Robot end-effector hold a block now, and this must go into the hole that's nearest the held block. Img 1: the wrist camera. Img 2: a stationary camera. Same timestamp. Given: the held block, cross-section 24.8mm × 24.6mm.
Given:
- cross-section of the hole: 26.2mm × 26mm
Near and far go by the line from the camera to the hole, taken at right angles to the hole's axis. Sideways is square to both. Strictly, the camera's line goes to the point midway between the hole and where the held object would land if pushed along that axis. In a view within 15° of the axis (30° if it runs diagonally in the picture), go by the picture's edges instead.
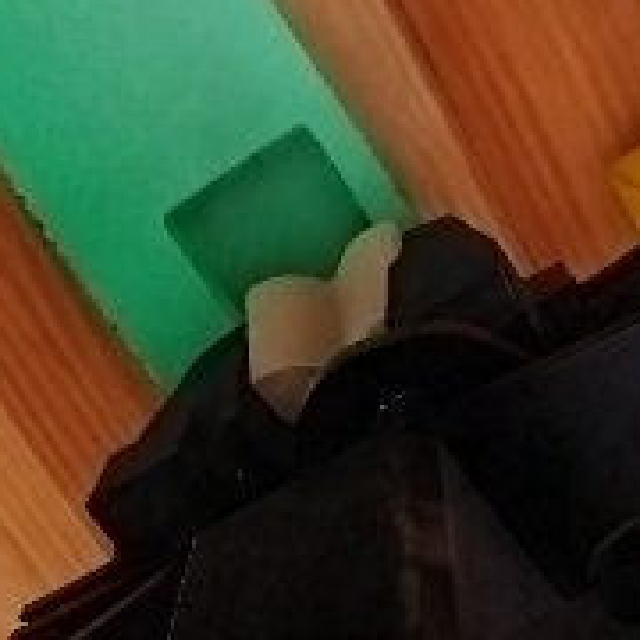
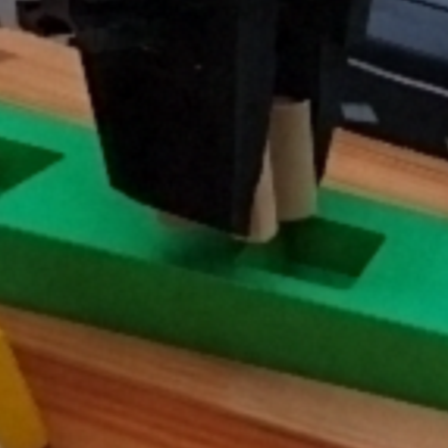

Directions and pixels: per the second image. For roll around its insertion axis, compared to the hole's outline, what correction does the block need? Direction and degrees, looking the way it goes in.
Counterclockwise 4°
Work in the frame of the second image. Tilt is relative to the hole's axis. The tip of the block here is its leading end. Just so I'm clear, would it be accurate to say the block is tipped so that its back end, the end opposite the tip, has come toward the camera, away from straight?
No
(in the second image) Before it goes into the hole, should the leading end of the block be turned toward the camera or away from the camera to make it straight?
away
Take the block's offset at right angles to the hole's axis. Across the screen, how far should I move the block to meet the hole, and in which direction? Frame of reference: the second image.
14.6 mm to the right
